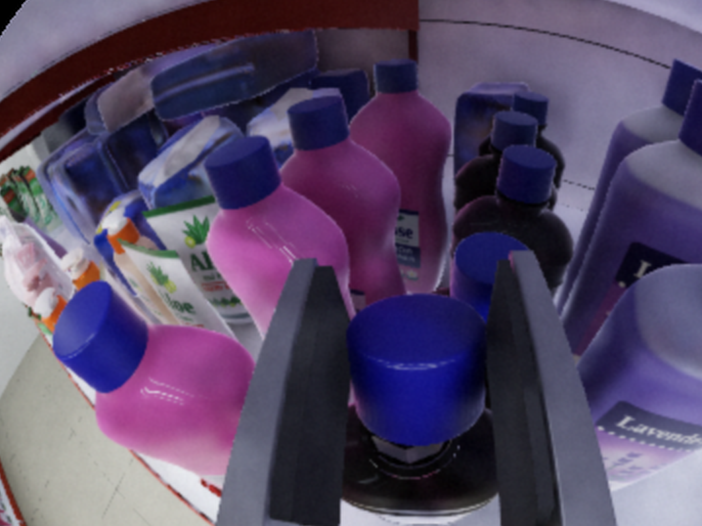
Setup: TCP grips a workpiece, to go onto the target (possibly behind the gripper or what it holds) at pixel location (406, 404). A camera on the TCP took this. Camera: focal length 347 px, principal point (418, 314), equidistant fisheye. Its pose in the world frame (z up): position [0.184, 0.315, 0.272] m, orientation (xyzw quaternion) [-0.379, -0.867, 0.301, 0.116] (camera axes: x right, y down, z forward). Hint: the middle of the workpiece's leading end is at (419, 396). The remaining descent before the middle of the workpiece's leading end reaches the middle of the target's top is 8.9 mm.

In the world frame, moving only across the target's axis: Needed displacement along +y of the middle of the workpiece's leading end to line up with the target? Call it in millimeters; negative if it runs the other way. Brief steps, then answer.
Move right ≈ -3.2 mm, along [-0.76, 0.66, 0.00]
Move to the far side ≈ 2.3 mm, along [-0.66, -0.76, 0.00]
y: -3.2 × 0.66 + 2.3 × -0.76 = -3.9 mm
Final answer: -3.9
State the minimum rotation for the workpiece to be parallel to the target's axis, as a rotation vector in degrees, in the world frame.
[-16, 16, 0]
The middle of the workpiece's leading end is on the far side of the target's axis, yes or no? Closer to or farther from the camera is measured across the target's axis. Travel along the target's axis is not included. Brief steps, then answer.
Lower end at (419, 396), target at (406, 404)
Gap along the axis ≈ 8.9 mm
Pushed straight on, it lands at (420, 411)
Its miss has a component of 8.6 px to the near side
Scale that way ≈ 3.75 px/mm
Offset = 8.6 / 3.75 = 2.3 mm
Final answer: no
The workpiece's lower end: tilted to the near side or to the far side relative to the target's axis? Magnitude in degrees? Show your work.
If it were straight, the workpiece would be seen about 24° from end-on
It's seen about 47° from end-on
Its upper end leans 47 - 24 = 23° to the far side, so its lower end points to the near side
Final answer: near side, 23°
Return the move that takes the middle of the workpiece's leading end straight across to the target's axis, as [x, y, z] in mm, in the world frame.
[0.9, -3.8, 0.0]
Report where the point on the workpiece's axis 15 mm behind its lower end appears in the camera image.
(416, 339)
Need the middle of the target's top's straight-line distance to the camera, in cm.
8.6 cm
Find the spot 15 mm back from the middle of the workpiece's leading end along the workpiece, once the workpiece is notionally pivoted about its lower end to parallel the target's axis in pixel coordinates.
(417, 362)
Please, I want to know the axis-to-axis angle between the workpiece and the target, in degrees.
23°
